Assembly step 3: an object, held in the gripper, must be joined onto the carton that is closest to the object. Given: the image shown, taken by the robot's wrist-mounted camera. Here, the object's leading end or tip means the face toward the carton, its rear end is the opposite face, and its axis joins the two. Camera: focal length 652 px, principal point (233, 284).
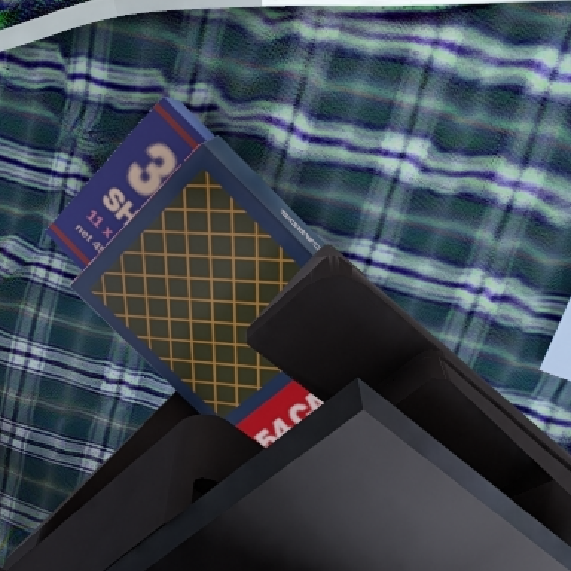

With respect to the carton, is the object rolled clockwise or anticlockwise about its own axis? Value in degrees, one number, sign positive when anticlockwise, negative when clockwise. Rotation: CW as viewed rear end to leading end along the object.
-1
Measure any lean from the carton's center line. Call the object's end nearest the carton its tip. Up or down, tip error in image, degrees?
Up 7°
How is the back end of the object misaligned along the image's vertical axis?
Tilted down
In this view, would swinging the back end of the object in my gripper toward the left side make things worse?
Yes
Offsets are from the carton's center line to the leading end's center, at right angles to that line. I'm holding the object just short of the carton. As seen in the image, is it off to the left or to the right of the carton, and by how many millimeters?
To the right, 19.7 mm
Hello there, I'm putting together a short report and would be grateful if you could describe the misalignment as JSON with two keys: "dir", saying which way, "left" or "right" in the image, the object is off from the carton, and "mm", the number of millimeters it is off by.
{"dir": "right", "mm": 19.7}
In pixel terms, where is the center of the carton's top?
(216, 284)
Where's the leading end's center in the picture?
(259, 311)
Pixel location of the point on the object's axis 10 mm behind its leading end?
(252, 323)
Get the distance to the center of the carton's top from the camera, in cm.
22.8 cm
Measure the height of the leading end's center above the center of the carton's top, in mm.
28.9
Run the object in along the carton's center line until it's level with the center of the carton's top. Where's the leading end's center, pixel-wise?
(272, 289)
